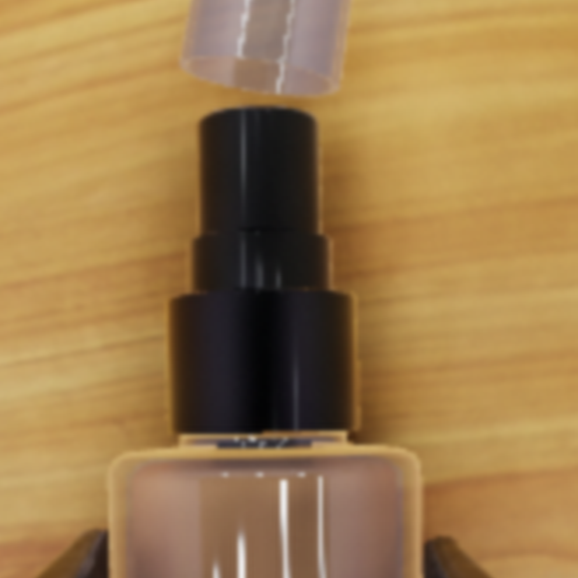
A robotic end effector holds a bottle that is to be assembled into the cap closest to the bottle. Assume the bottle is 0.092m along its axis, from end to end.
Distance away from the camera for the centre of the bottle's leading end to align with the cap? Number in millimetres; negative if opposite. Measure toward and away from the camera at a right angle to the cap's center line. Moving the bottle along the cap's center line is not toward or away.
0
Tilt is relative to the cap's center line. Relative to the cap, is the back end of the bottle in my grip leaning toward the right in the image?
Yes
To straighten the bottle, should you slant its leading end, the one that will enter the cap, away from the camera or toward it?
toward
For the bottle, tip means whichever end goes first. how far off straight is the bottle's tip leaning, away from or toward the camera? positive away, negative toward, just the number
+4.1°
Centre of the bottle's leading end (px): (257, 118)
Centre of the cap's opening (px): (258, 76)
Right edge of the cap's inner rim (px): (332, 88)
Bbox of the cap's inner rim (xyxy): [186, 57, 332, 94]
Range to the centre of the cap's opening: 14.6 cm
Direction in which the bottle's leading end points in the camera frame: [-0.02, -1.00, -0.03]
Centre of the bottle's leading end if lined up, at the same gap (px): (252, 117)
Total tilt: 10.4°
